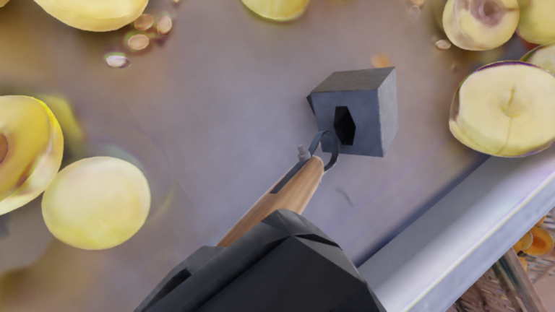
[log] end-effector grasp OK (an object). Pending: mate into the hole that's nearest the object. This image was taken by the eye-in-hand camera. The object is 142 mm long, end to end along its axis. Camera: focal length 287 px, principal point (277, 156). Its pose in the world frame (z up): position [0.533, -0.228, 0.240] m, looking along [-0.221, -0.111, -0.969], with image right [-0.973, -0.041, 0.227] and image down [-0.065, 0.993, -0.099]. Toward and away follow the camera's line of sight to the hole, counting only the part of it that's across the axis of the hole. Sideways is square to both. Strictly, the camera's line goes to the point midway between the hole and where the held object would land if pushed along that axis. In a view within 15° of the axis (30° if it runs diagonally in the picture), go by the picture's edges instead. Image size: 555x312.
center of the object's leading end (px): (334, 138)
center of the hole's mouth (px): (344, 126)
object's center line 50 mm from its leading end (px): (289, 195)
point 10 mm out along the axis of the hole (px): (337, 135)
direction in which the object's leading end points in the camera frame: [0.52, -0.53, 0.66]
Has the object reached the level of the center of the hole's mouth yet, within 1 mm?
no
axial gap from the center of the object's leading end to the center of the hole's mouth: 2.9 mm
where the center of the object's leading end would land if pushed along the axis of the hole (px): (336, 136)
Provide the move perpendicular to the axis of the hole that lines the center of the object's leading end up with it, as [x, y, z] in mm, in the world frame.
[-1.2, -4.3, 7.2]
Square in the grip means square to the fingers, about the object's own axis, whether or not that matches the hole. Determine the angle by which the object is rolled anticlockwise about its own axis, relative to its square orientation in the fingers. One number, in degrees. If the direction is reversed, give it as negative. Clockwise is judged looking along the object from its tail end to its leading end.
-12.6
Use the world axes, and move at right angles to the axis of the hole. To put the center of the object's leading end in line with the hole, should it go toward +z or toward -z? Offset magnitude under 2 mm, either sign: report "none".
+z
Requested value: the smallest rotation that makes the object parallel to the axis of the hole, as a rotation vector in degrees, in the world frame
[0, 0, 0]
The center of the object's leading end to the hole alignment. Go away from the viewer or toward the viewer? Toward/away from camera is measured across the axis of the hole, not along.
toward
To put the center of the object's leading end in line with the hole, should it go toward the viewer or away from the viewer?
toward
